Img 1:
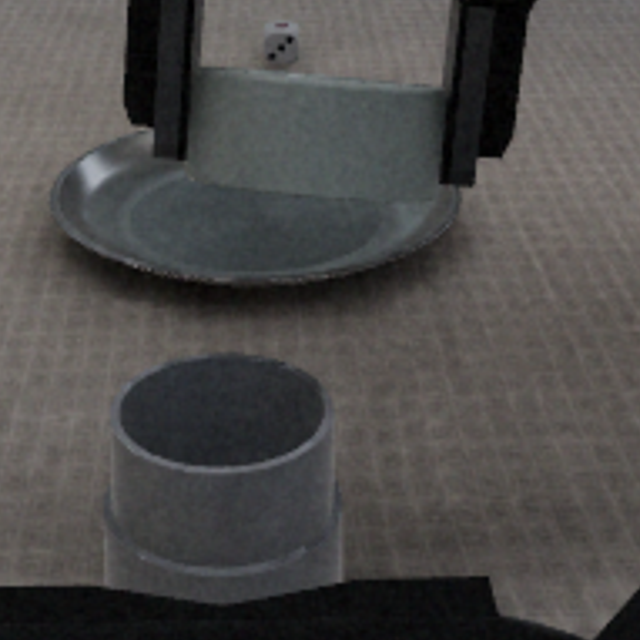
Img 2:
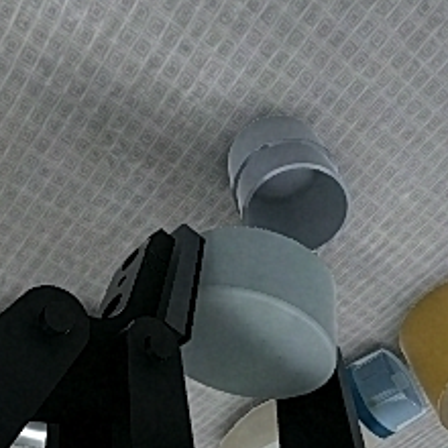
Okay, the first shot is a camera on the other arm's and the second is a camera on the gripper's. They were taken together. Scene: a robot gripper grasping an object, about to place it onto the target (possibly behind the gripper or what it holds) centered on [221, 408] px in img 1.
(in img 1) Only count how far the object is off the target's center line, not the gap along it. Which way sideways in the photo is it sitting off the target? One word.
right
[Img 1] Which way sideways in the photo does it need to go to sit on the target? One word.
left
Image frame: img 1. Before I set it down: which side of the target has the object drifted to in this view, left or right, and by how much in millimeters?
Right, 18 millimeters
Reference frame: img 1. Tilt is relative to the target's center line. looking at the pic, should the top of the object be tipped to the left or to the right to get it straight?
left
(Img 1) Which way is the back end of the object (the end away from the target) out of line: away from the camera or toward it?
Away from the camera
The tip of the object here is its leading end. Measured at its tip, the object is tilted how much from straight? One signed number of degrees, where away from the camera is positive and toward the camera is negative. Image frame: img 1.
-18°
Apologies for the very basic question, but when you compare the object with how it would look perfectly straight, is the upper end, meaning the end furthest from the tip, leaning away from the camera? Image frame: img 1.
Yes
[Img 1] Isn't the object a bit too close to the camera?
No
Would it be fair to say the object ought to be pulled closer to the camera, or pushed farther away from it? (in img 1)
pulled
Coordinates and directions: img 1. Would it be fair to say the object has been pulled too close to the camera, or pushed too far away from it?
pushed
